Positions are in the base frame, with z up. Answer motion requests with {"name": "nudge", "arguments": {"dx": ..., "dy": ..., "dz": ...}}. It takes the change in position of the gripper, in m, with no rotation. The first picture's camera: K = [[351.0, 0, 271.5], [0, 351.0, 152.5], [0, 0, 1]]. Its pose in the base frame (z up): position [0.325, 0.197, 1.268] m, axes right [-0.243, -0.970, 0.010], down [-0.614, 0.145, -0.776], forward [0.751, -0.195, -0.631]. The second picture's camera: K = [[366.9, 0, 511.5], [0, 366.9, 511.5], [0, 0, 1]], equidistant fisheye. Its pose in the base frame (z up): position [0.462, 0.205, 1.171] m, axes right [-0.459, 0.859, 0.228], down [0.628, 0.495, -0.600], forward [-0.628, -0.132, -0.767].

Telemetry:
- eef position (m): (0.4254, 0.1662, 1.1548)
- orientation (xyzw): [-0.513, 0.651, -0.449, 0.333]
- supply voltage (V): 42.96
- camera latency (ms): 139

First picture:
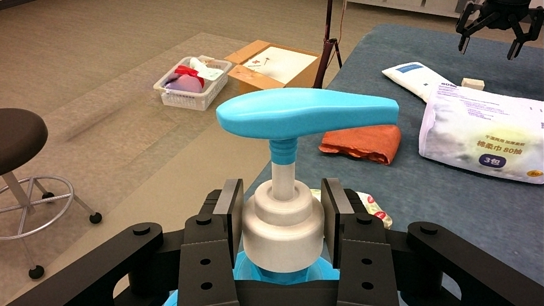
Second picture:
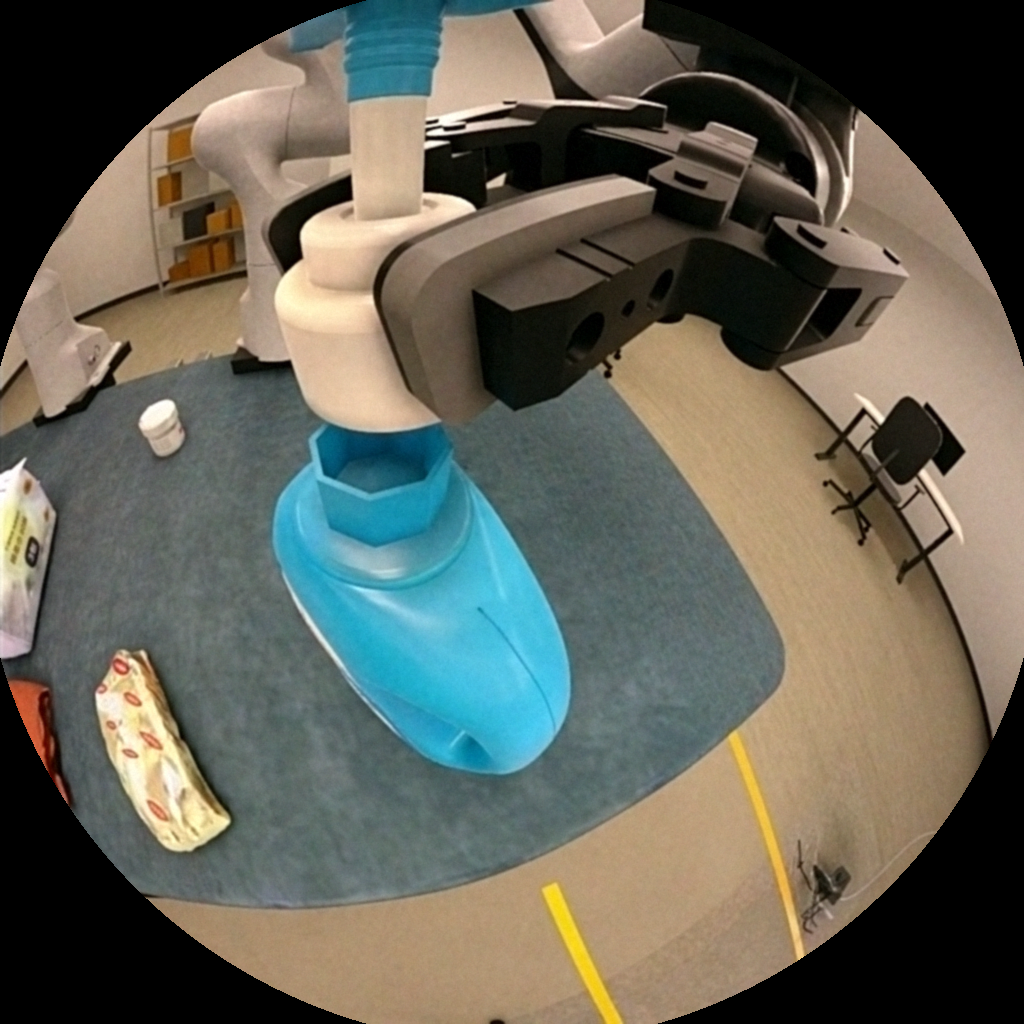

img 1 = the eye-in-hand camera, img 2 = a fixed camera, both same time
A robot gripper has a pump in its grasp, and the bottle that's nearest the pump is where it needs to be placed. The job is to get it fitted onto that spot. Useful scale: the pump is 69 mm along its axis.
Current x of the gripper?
0.4254
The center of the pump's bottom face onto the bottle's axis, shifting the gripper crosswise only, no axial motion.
{"name": "nudge", "arguments": {"dx": 0.0042, "dy": -0.0009, "dz": 0.0000}}
